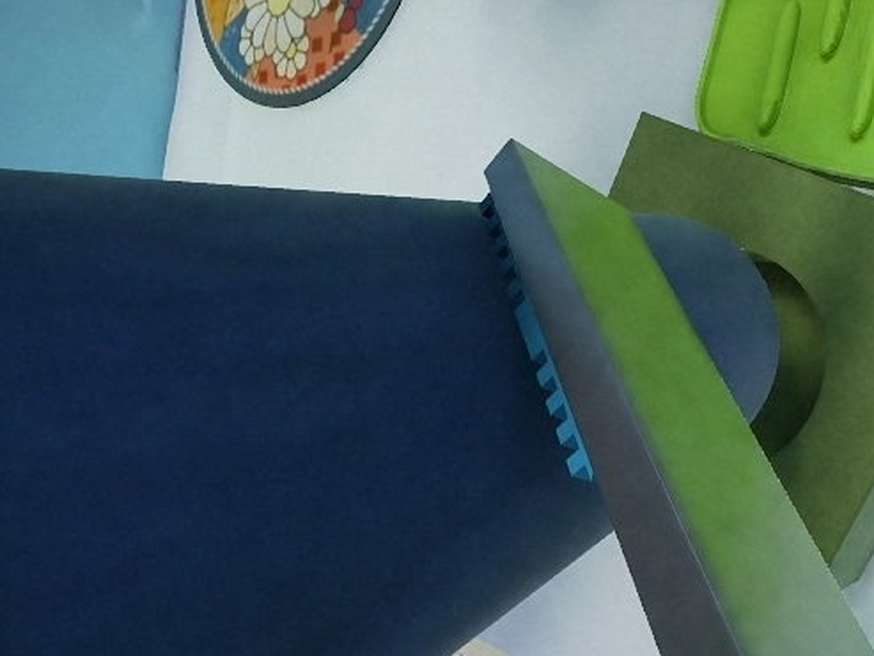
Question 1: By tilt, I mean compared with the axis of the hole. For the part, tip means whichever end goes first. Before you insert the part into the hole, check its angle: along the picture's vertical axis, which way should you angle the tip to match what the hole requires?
Down
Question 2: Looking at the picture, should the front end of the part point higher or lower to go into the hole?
lower
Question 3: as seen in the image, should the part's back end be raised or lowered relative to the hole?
it should be raised.
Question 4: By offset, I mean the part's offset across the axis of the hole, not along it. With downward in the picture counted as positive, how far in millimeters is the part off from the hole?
-3.7 mm
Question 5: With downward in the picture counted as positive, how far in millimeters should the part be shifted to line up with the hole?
+3.7 mm
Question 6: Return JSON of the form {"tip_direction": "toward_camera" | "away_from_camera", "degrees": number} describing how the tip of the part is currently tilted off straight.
{"tip_direction": "away_from_camera", "degrees": 9}
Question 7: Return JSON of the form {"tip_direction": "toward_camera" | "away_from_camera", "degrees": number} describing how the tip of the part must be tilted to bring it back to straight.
{"tip_direction": "toward_camera", "degrees": 9}
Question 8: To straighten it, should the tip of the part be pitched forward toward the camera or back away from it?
The tip should be pitched forward toward the camera.
